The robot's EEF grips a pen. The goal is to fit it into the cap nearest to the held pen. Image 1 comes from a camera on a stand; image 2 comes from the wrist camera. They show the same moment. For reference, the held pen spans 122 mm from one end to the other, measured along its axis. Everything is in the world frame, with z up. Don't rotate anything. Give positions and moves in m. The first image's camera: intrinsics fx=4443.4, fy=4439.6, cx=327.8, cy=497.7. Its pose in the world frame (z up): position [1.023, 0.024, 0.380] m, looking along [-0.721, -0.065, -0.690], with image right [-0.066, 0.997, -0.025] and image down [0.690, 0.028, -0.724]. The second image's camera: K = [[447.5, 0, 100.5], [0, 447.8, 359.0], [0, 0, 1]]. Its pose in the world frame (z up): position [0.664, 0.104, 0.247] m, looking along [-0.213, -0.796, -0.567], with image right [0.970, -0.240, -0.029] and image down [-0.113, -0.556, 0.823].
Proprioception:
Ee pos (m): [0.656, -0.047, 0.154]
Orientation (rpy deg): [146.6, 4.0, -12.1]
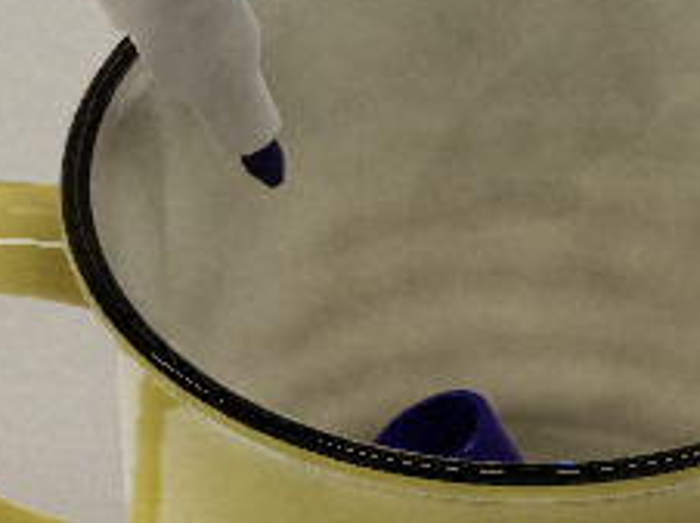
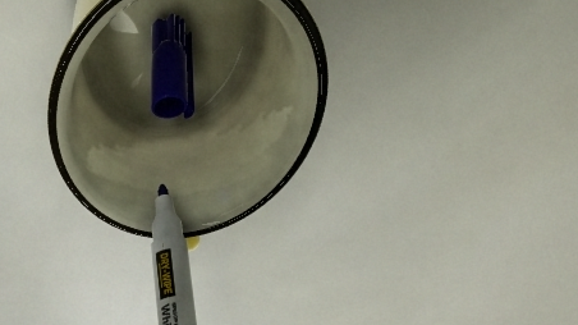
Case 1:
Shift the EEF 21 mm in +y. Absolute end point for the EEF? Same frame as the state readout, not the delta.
[0.656, -0.026, 0.154]

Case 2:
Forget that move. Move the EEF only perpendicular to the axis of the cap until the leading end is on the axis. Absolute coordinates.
[0.659, -0.048, 0.154]

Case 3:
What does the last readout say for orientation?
[146.6, 4.0, -12.1]
